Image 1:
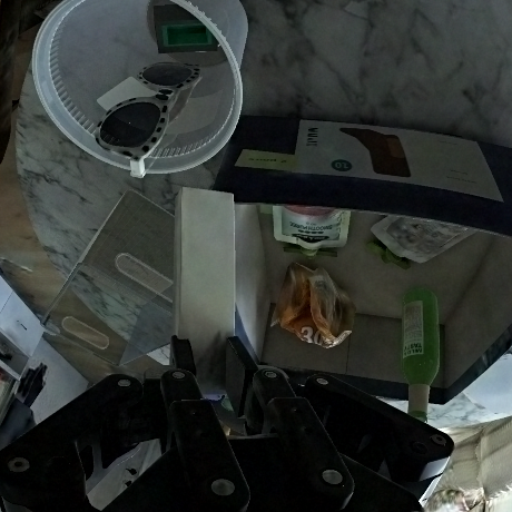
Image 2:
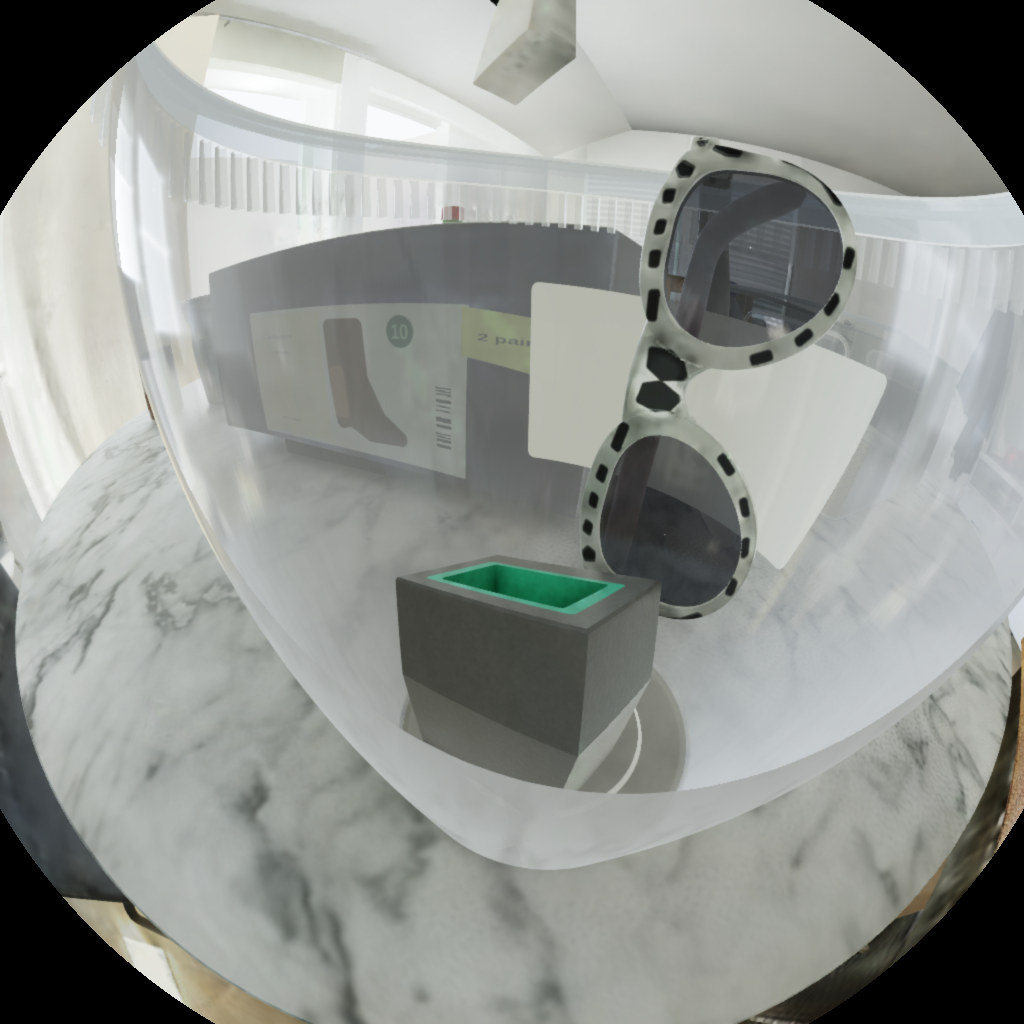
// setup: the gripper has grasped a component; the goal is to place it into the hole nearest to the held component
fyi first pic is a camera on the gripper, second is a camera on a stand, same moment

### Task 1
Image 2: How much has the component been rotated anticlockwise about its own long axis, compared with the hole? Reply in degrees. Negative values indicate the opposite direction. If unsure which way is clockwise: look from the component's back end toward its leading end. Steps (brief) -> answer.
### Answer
Across its leading end, its midline runs from [497, 57] to [544, 83]
Matched to the hole, that would run from [503, 53] to [538, 86]
So it's rolled about 16° clockwise
=> -16

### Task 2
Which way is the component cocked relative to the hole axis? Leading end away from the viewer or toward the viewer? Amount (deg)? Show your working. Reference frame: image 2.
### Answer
If it were straight, the component would be seen about 147° from end-on
It's seen about 147° from end-on
Its back end leans 147 - 147 = 0°
=> 0°

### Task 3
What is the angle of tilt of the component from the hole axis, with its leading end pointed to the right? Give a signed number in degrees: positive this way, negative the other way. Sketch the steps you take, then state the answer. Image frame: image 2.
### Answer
Leading end at [521, 70]
10 mm back along its center line: [524, 54]
If it were straight, that would be at [521, 53]
The difference has a component of 2.9 px to the right
At about 3.64 px/mm, that's 2.9 / 3.64 = 0.8 mm
Its back end leans asin(0.8 / 10) = 5° that way, so its leading end points to the left
=> -5

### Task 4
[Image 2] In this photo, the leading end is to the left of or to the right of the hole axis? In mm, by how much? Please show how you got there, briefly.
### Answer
Leading end at [521, 70], hole at [523, 582]
Gap along the axis ≈ 129.5 mm
Pushed straight in, it lands at [521, 583]
Its miss has a component of 1.9 px to the left
Scale that way ≈ 5.46 px/mm
Offset = 1.9 / 5.46 = 0.3 mm
=> 0.3 mm left
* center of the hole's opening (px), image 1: [187, 34]
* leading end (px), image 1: [203, 195]
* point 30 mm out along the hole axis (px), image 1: [190, 62]
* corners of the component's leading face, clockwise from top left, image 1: [181, 185], [234, 192], [223, 204], [174, 198]
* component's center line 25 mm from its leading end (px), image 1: [204, 242]
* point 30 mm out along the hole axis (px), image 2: [524, 417]
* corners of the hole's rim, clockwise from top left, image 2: [440, 578], [495, 564], [609, 584], [563, 608]
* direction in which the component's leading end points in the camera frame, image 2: [-0.09, 0.99, 0.08]
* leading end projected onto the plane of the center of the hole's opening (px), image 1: [187, 34]

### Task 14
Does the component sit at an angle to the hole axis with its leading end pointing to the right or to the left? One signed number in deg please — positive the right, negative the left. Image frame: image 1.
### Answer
3

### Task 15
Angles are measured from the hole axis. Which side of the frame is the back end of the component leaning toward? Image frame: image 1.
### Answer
Left
